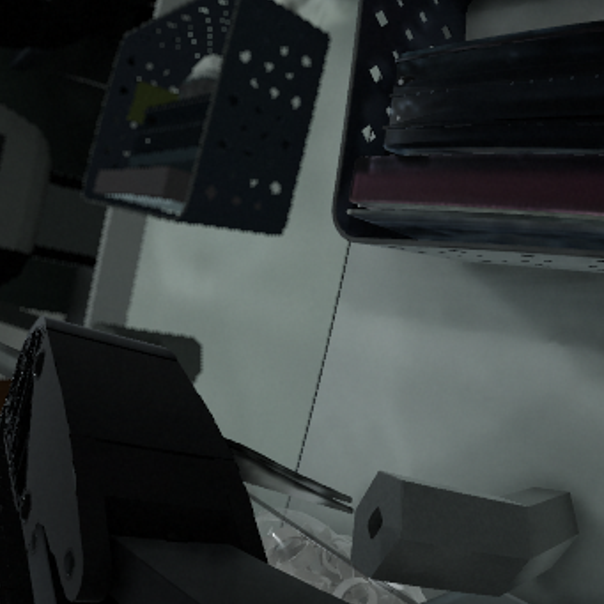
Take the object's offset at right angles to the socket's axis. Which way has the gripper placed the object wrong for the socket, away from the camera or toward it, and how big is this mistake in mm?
Toward the camera, 2.6 mm.

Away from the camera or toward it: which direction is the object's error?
Toward the camera.

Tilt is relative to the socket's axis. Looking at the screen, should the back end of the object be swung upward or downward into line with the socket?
downward

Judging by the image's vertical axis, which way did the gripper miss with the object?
Up

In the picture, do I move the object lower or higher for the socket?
Move it lower in the picture.
